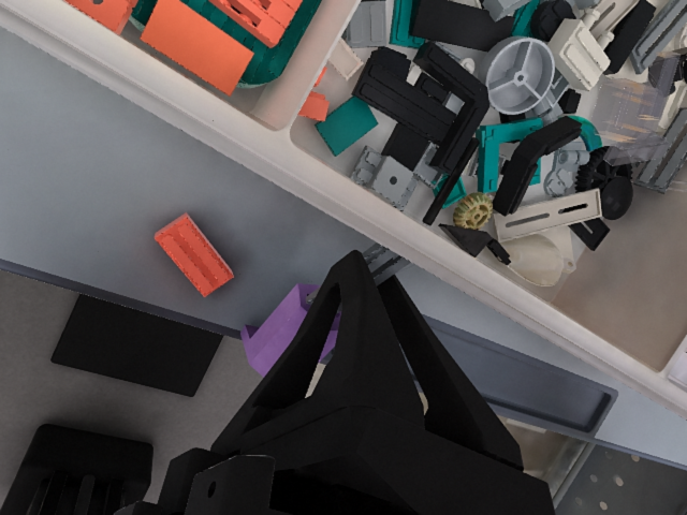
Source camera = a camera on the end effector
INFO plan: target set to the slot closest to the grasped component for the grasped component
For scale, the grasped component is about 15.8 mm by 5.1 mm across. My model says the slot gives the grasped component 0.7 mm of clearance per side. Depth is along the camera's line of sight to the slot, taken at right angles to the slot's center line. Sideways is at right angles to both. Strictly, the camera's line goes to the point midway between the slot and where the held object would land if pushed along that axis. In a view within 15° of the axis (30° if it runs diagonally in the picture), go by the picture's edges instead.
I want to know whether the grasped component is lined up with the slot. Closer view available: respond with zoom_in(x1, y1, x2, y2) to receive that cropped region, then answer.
zoom_in(260, 210, 400, 350)
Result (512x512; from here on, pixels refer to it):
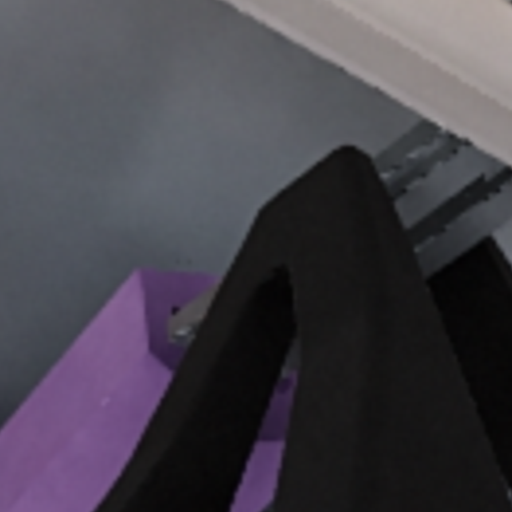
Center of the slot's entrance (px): (234,353)
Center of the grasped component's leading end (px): (223,355)
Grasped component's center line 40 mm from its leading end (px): (472,172)
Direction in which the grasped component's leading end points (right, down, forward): [-0.64, 0.52, 0.56]
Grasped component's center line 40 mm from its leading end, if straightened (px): (451,102)
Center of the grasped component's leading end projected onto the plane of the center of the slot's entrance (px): (216,363)

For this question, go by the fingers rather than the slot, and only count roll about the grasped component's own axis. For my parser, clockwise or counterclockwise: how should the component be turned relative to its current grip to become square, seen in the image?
clockwise

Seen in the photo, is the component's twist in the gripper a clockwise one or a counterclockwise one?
It's a counterclockwise twist.

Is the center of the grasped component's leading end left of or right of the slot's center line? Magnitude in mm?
Left, 1 mm

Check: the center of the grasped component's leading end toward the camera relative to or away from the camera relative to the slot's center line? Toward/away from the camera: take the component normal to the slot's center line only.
Toward

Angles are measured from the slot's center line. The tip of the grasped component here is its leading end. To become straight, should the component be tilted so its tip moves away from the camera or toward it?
It should be tilted so its tip moves toward the camera.

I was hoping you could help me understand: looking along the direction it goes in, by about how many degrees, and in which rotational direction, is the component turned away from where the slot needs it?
10° counterclockwise

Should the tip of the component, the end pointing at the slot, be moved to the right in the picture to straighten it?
Yes
